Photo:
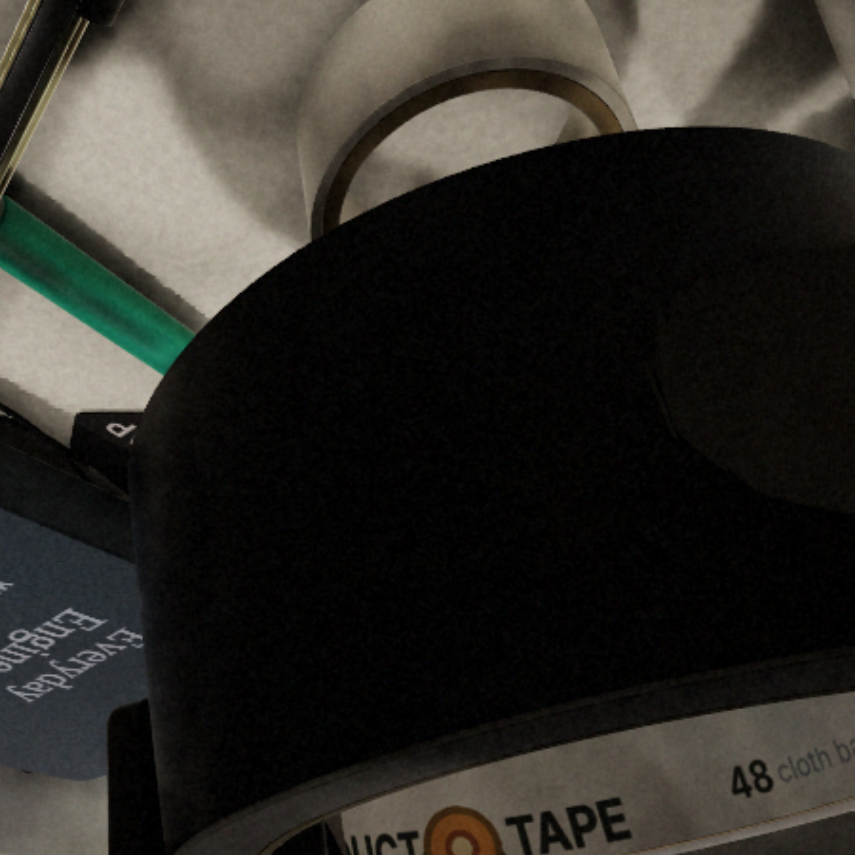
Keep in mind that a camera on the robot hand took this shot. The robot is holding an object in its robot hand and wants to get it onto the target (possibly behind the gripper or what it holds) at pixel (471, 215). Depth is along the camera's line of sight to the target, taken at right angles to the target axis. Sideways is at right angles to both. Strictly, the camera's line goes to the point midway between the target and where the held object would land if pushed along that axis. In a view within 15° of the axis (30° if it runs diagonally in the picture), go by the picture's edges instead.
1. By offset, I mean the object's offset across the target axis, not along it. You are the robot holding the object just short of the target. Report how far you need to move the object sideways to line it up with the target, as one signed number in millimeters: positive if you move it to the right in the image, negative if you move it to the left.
+3.5 mm
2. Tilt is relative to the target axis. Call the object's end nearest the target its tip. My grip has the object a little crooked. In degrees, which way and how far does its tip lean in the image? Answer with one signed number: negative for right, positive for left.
3°
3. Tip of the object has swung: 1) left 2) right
1
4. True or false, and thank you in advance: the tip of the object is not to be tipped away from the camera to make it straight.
False
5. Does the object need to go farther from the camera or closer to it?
Closer to the camera, by 0.8 mm.
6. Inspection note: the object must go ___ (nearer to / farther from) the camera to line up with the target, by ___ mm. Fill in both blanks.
Nearer to, 0.8 mm
